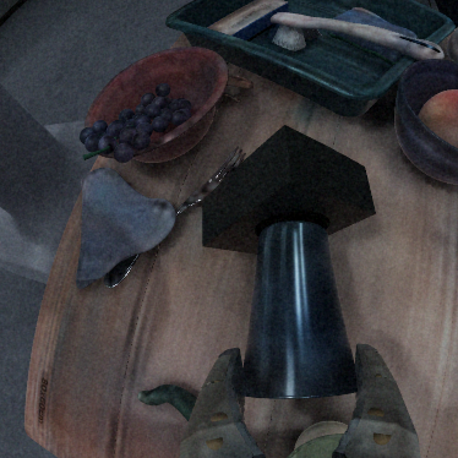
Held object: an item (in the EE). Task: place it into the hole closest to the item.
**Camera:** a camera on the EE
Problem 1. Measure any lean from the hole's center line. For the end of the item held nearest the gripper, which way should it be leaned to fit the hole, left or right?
right
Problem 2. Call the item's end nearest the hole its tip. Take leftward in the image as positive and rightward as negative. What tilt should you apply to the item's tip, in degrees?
4.9°
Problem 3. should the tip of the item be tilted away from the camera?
no
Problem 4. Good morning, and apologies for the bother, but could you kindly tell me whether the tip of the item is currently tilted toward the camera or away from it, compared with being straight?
Away
